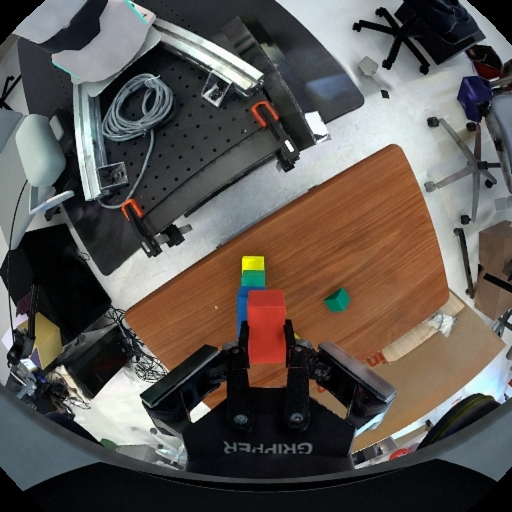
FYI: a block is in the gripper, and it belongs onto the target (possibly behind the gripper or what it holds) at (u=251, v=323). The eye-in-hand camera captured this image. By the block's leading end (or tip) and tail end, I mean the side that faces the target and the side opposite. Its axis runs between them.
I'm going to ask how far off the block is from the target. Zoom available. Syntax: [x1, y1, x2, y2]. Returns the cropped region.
[190, 210, 330, 350]
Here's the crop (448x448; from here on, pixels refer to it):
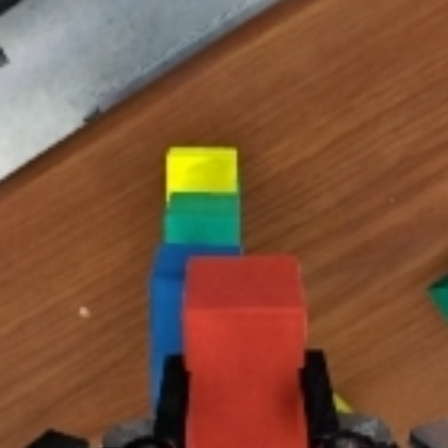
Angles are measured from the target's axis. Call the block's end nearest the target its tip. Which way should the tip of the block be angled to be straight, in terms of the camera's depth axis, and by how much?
Away from the camera, 3.5°
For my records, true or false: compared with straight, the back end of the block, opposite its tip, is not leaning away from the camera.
False
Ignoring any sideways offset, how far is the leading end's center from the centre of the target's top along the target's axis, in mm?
17.7 mm
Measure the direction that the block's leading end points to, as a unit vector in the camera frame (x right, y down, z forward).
[0.03, -0.32, 0.95]
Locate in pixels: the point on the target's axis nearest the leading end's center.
(192, 394)
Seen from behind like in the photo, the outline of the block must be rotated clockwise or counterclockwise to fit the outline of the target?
clockwise
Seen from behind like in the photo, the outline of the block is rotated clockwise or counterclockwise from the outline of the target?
counterclockwise
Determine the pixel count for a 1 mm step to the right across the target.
3.1
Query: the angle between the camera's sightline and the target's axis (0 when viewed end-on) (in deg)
32.1°
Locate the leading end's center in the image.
(243, 346)
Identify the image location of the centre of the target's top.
(195, 364)
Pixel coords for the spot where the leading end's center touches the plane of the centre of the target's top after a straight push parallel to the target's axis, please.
(243, 317)
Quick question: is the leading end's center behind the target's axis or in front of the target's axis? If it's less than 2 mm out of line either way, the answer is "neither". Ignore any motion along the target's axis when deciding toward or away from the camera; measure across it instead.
in front
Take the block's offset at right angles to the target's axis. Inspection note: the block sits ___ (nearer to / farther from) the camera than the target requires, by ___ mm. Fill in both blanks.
Nearer to, 17.7 mm
